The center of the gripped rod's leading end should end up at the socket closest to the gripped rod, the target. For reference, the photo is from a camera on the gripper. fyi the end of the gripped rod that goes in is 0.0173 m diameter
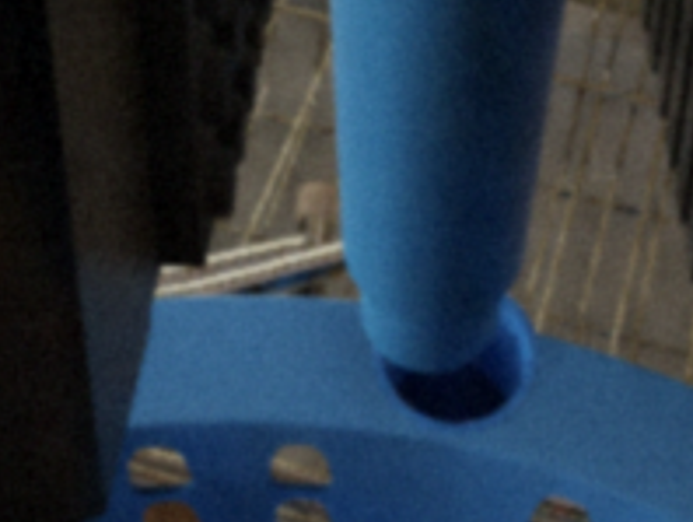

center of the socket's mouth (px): (456, 352)
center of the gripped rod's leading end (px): (430, 310)
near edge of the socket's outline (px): (449, 422)
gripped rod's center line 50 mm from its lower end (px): (443, 87)
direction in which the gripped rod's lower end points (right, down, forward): [-0.05, 0.60, 0.80]
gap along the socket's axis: 16.2 mm
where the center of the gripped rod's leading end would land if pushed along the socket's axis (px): (426, 362)

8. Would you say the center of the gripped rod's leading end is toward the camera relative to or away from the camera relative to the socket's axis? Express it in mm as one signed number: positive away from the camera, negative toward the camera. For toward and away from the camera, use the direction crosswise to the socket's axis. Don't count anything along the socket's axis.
-1.9

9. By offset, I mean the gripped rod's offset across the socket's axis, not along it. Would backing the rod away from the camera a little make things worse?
No

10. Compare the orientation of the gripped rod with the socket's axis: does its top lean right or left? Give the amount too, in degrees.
left, 1 degree
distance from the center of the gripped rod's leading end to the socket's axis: 4.3 mm
